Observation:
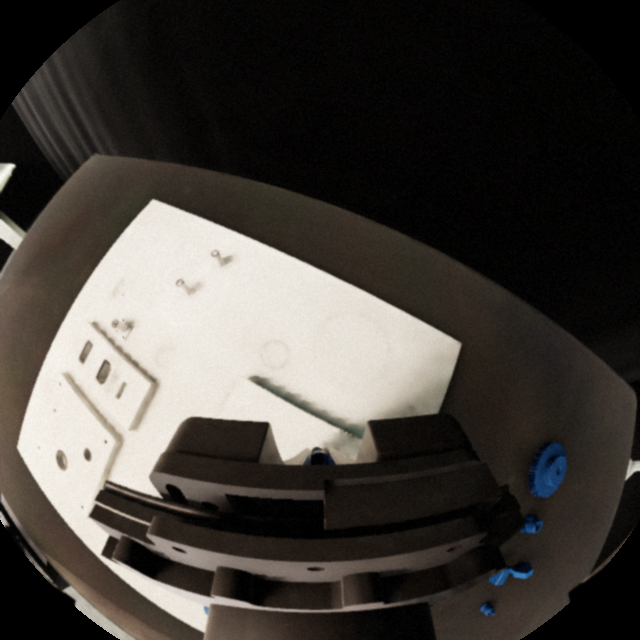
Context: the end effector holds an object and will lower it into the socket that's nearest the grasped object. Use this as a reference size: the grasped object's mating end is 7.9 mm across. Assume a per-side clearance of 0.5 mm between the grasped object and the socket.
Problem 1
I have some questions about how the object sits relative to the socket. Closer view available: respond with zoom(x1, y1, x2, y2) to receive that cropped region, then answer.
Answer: zoom(260, 390, 360, 490)
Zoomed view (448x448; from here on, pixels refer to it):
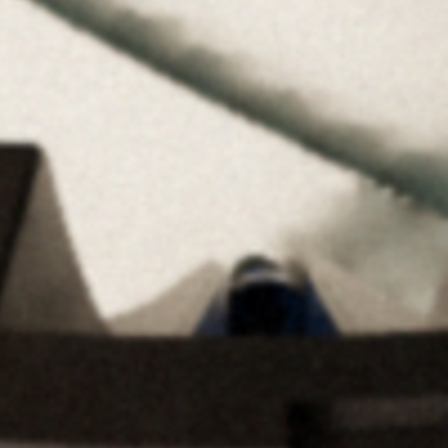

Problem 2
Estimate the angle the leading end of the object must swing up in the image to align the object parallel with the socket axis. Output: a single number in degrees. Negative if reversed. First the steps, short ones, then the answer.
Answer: Leading end at (260, 291)
20 mm back along its center line: (265, 312)
If it were straight, that would be at (266, 314)
The difference has a component of 1.8 px up in the image
At about 6.76 px/mm, that's 1.8 / 6.76 = 0.3 mm
Its back end leans asin(0.3 / 20) = 1° that way, so its leading end points down in the image
Answer: 1

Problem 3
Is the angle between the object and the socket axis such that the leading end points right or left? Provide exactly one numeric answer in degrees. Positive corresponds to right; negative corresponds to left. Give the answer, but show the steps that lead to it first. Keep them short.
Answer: Leading end at (260, 291)
20 mm back along its center line: (265, 312)
If it were straight, that would be at (266, 314)
The difference has a component of 0.9 px left
At about 7.22 px/mm, that's 0.9 / 7.22 = 0.1 mm
Its back end leans asin(0.1 / 20) = 0° that way
Answer: 0

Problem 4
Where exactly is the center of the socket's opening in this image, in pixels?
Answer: (257, 282)

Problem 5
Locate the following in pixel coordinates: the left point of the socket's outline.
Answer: (228, 282)

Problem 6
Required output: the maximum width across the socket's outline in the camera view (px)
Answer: 57 px

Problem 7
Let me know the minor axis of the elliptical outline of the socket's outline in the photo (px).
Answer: 54 px

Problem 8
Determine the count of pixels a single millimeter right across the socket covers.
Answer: 6.4

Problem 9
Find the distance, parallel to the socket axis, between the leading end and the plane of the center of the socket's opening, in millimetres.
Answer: Hard to tell when looking along the axis: probably 0 to 10 mm. A side view would settle it.

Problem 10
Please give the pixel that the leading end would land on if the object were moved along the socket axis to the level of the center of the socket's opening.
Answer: (260, 290)
